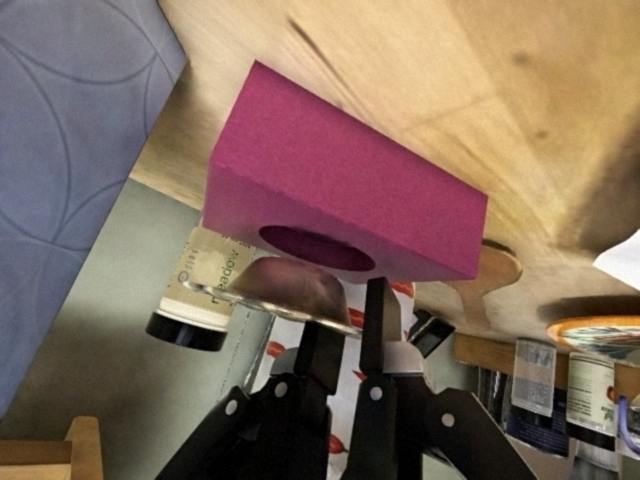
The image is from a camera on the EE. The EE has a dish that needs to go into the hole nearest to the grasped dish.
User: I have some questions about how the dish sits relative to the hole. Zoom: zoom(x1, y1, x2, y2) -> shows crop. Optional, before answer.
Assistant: zoom(190, 150, 420, 380)
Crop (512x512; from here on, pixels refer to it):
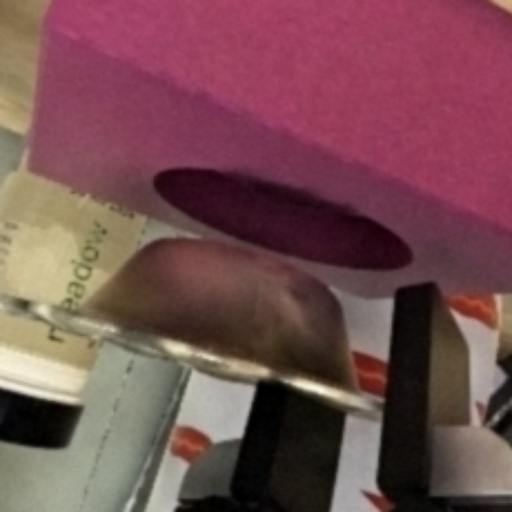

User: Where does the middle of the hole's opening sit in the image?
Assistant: (280, 225)

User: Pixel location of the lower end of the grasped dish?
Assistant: (245, 264)

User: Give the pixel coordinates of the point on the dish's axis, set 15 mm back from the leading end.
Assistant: (225, 331)

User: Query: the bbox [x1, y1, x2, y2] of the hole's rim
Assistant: [152, 167, 412, 270]

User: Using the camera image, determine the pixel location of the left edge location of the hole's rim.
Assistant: (152, 184)

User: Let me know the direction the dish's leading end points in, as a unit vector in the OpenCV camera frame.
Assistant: [0.27, -0.92, 0.29]

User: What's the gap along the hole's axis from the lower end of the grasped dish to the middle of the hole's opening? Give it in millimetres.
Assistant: 12 mm

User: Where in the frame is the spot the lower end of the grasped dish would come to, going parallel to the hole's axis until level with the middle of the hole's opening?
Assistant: (261, 216)

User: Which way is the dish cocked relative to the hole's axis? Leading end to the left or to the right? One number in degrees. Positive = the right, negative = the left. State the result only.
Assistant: -0.7
